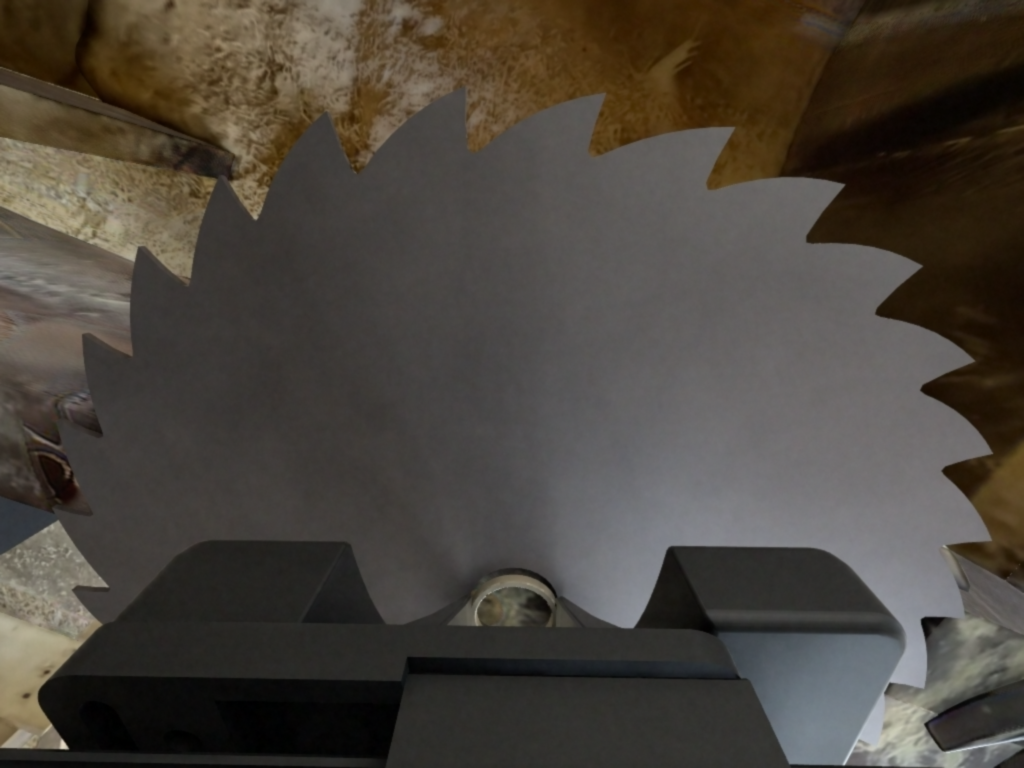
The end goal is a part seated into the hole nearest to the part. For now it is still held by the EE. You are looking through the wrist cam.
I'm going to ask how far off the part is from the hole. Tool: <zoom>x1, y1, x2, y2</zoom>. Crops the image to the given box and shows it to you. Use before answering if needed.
<zoom>440, 550, 590, 700</zoom>
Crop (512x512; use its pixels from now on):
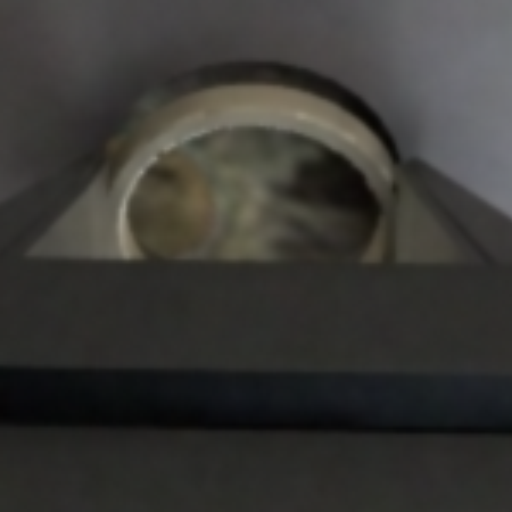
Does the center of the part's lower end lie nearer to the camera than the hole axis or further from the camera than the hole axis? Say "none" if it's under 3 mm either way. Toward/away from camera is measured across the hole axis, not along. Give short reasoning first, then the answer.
Leading end at (252, 206), hole at (251, 184)
Gap along the axis ≈ 0.7 mm
Pushed straight in, it lands at (252, 200)
Its miss has a component of 15.9 px further from the camera
Scale that way ≈ 7.83 px/mm
Offset = 15.9 / 7.83 = 2.0 mm
Final answer: none
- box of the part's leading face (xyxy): [103, 83, 403, 322]
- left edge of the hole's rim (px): (99, 181)
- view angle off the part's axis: 45 degrees
